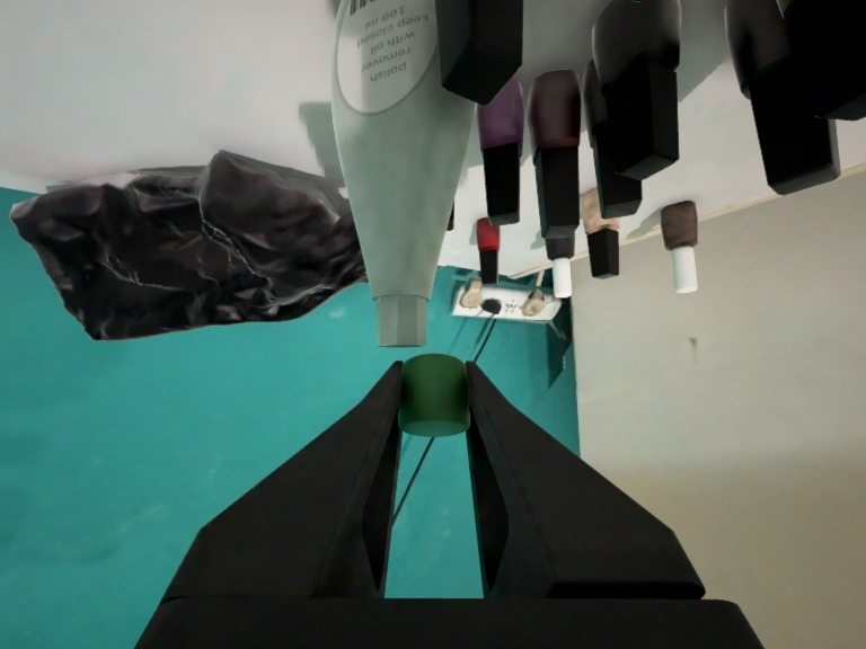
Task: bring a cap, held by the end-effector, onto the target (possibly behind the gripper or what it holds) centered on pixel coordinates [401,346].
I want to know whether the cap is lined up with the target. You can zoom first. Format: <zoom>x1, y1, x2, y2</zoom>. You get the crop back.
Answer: <zoom>350, 300, 520, 470</zoom>
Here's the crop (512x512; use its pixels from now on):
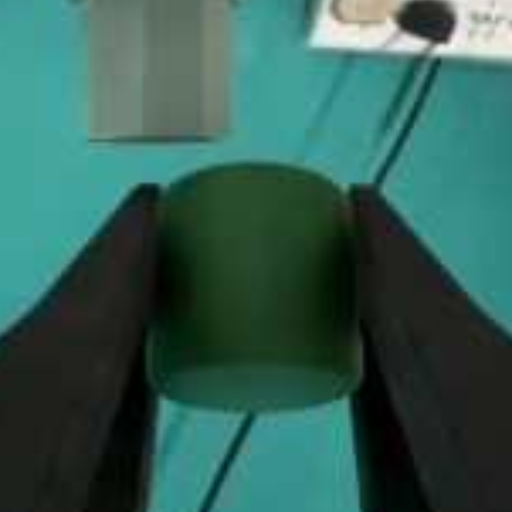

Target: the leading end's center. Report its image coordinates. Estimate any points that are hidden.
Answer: (253,200)

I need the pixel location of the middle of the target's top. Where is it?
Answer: (155,140)

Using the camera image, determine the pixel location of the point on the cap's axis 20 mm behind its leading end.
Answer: (254,372)

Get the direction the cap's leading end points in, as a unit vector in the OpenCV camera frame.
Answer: [0.00, -0.84, 0.54]

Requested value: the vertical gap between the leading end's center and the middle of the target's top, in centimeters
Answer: 0.72 cm

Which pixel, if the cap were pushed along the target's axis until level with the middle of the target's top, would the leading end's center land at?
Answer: (253,139)

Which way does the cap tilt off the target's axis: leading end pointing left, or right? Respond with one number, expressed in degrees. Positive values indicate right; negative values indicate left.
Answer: 2

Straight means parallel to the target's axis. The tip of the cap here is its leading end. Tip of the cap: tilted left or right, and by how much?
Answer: Right by 2°

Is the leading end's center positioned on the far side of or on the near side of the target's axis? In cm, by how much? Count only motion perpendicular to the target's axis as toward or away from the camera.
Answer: Can't tell exactly from this view: somewhere between 1.50 cm to the near side and 0.80 cm to the far side. I'd look again from closer, or from another side.

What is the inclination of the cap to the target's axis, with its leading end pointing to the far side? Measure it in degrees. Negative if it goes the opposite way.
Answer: 26
